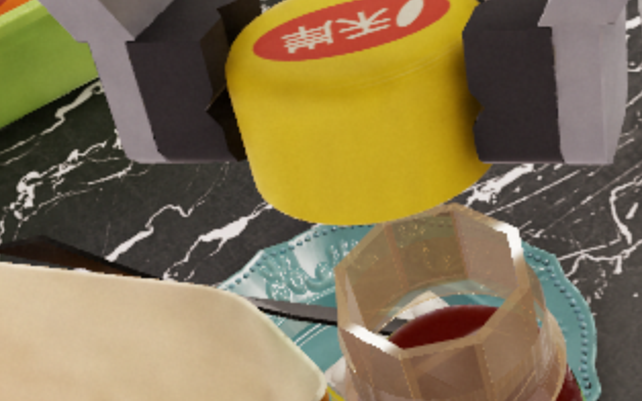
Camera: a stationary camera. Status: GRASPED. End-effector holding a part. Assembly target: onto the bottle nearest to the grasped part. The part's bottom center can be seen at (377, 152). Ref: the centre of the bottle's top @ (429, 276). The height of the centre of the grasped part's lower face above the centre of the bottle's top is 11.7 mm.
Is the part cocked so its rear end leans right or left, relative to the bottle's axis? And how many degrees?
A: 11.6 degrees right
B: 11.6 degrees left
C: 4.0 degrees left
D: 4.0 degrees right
D

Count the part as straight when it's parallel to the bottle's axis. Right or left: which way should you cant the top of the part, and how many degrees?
Left, 4.0 degrees

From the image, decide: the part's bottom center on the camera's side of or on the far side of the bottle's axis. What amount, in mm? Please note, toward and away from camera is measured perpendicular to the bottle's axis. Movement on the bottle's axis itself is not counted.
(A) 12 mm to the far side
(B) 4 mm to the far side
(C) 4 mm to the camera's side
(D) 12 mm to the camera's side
A

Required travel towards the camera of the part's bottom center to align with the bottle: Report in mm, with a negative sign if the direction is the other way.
12

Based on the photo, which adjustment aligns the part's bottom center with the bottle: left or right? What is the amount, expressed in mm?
Right, 2 mm

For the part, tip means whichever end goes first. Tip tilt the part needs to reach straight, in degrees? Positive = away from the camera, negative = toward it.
+9.8°

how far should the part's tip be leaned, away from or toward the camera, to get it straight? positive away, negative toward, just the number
+9.8°
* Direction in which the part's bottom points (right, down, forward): [0.19, 0.75, 0.64]
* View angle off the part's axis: 58.7 degrees
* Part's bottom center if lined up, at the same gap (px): (411, 211)
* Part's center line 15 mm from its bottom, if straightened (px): (349, 55)
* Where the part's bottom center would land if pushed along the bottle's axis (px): (396, 217)
